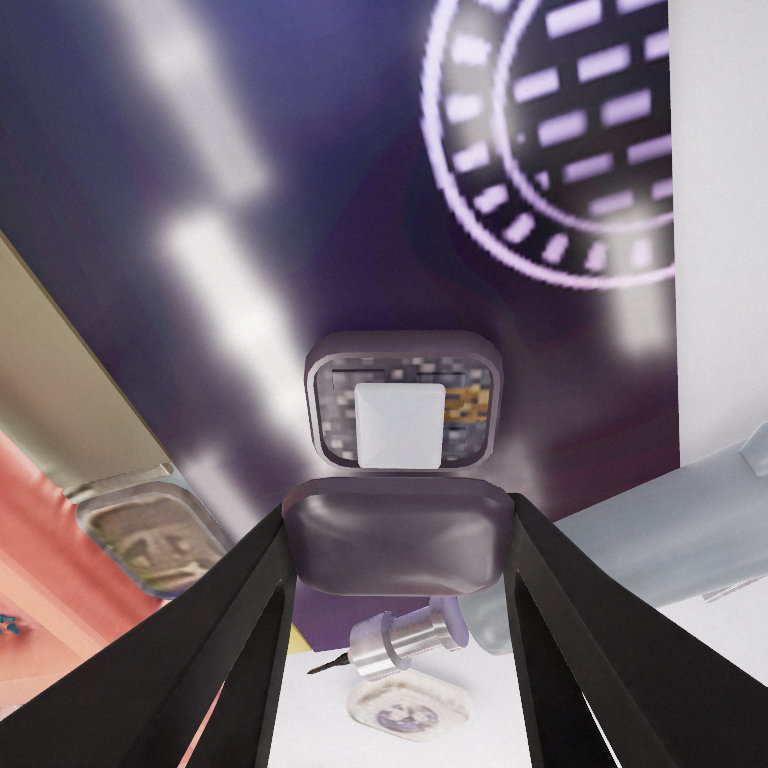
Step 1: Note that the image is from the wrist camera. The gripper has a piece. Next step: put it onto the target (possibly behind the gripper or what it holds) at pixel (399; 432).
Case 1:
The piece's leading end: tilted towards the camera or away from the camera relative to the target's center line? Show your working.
If it were straight, the piece would be seen about 51° from end-on
It's seen about 56° from end-on
Its tail end leans 56 - 51 = 5° away from the camera, so its leading end points towards the camera
Answer: towards
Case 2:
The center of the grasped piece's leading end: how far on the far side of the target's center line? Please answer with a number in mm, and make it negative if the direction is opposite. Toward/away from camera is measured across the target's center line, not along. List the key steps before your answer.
Leading end at [398, 535], target at [399, 432]
Gap along the axis ≈ 26.5 mm
Pushed straight on, it lands at [399, 443]
Its miss has a component of 10.9 px away from the camera
Scale that way ≈ 3.27 px/mm
Offset = 10.9 / 3.27 = 3.3 mm
Answer: 3.3
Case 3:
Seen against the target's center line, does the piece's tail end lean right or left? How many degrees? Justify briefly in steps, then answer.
Leading end at [398, 535]
10 mm back along its center line: [397, 582]
If it were straight, that would be at [397, 580]
The difference has a component of 0.3 px right
At about 5.56 px/mm, that's 0.3 / 5.56 = 0.1 mm
Its tail end leans asin(0.1 / 10) = 1° that way, so its leading end points left
Answer: right, 1°
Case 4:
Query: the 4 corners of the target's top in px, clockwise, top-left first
[353, 389], [446, 390], [441, 471], [357, 470]
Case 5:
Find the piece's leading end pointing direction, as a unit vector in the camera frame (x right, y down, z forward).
[0.02, -0.65, 0.76]
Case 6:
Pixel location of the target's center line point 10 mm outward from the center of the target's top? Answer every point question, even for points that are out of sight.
[399, 463]
